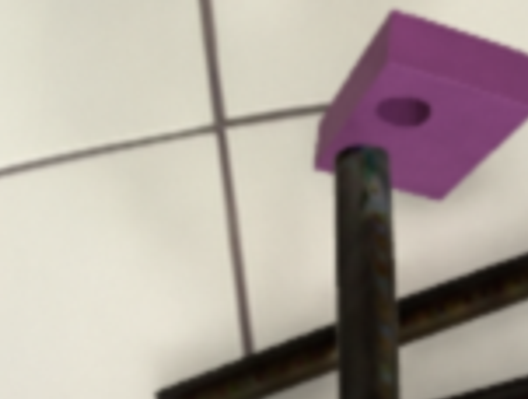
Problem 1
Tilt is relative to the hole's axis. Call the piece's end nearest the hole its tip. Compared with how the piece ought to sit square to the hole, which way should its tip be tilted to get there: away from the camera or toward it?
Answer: Toward it

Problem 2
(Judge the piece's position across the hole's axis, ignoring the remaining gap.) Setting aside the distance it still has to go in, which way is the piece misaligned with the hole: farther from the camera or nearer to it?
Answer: Nearer

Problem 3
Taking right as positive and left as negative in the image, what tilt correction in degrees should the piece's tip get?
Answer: 6°

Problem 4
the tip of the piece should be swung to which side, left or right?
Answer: right

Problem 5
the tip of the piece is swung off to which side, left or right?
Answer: left

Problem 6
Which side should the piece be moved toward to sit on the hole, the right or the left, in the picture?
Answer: right

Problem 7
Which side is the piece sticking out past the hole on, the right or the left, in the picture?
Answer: left

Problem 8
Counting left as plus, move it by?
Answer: -12.0 mm
